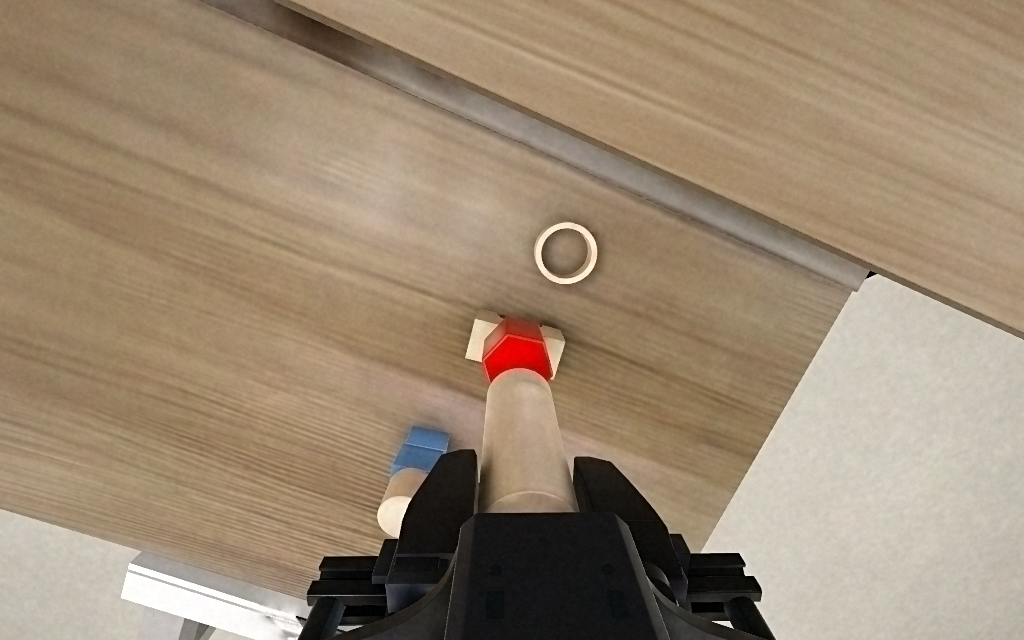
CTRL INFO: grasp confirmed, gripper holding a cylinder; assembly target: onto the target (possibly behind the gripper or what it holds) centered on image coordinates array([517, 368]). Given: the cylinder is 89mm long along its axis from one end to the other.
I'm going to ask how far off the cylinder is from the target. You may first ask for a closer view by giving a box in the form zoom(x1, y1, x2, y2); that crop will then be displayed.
zoom(350, 250, 630, 530)
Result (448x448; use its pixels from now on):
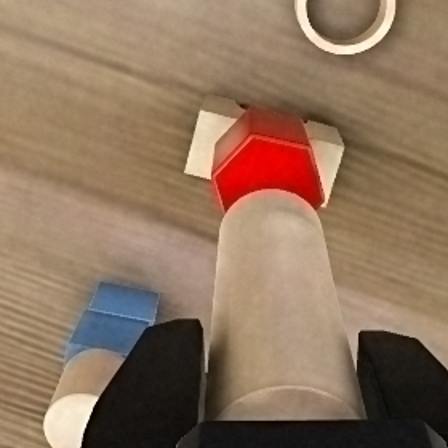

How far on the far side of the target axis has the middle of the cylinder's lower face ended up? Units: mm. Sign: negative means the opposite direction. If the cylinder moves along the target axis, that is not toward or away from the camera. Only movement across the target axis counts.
-4.3

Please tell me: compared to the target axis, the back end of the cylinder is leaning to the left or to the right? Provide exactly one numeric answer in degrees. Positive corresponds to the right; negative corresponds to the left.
0
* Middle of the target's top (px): [268, 189]
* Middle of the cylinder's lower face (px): [270, 235]
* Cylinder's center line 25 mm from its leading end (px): [274, 277]
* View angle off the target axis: 21°
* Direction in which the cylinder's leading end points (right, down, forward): [-0.02, -0.26, 0.96]
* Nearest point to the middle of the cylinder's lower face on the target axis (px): [273, 248]
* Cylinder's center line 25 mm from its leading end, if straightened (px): [273, 277]
